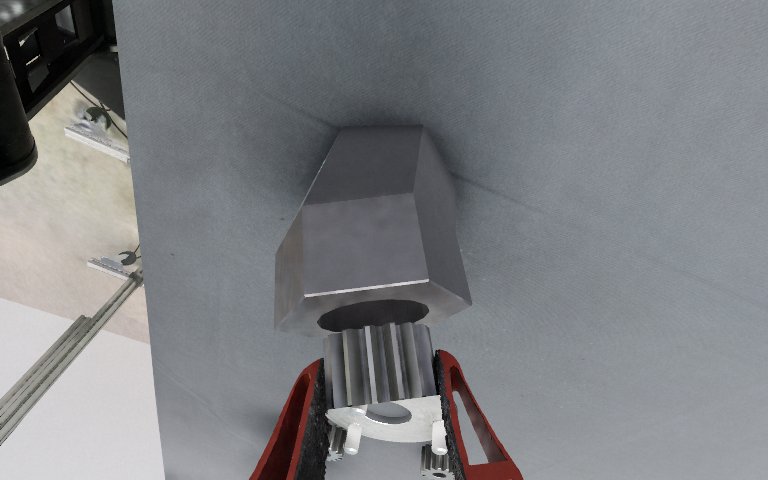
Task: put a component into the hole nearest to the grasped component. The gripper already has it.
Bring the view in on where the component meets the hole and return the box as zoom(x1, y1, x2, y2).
zoom(280, 240, 490, 450)
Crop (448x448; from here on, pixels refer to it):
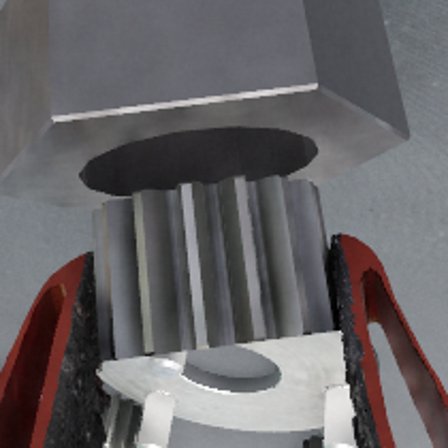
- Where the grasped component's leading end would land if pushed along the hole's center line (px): (203, 176)
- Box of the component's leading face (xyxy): [91, 174, 317, 221]
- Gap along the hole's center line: 5 mm
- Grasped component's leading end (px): (205, 200)
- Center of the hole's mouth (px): (200, 167)

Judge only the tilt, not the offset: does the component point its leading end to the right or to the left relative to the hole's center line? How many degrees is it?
Left, 0.2 degrees
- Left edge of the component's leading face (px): (92, 214)

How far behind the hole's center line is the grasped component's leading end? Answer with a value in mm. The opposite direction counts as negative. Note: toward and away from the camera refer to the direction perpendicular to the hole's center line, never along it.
7

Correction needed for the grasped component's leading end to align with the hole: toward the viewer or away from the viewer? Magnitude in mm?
Toward, 7 mm
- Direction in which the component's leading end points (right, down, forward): [-0.12, -0.91, 0.39]
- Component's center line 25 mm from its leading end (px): (221, 343)
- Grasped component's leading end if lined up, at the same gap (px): (202, 191)
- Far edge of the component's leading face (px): (207, 216)
